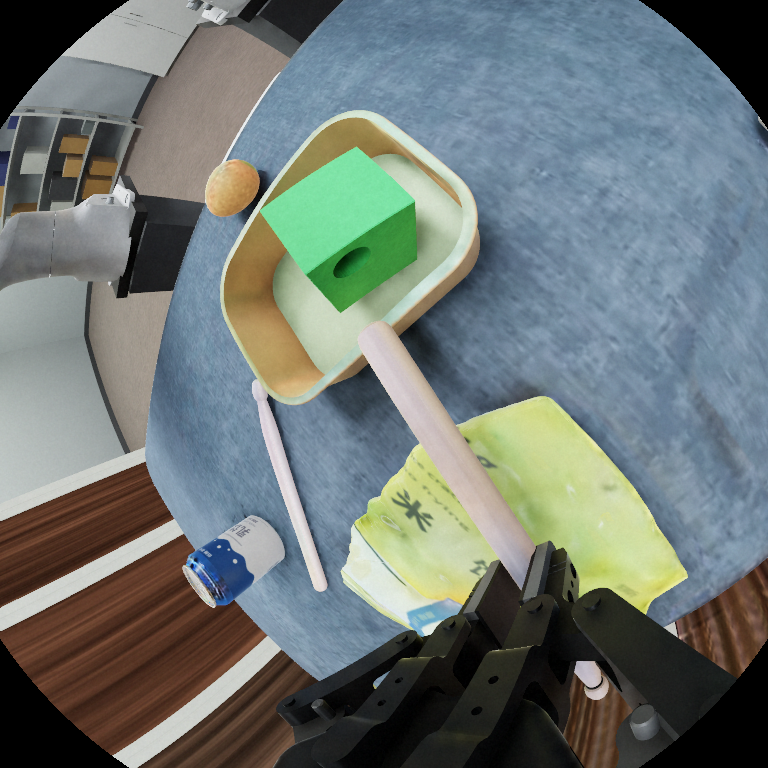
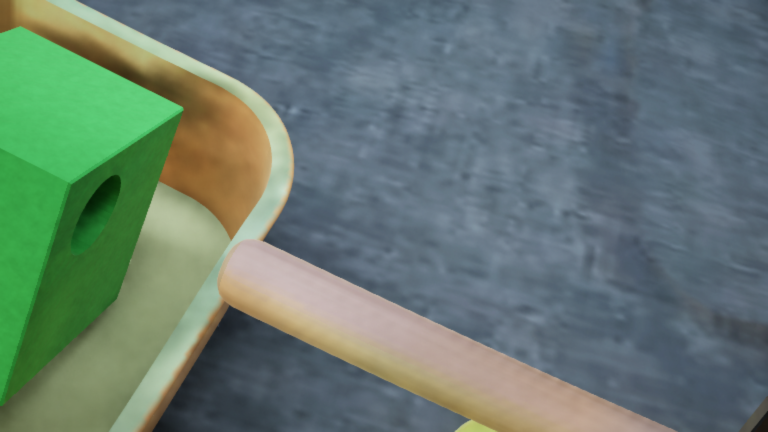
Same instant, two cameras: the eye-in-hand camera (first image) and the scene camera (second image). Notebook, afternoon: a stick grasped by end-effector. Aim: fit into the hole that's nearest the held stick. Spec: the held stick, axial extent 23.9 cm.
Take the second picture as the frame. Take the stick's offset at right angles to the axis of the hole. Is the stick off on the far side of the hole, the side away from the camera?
No

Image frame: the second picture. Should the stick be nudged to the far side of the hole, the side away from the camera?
Yes

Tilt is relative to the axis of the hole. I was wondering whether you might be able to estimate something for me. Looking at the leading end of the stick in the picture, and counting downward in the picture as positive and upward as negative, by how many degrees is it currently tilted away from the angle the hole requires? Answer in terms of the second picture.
+2°

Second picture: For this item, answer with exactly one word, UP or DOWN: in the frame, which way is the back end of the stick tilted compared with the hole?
UP

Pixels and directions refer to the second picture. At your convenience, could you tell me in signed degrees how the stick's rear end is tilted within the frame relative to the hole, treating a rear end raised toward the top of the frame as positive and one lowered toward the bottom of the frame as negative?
+2°

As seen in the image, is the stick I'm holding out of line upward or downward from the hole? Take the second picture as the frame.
upward

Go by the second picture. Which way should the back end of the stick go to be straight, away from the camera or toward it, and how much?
Away from the camera, 3 degrees.
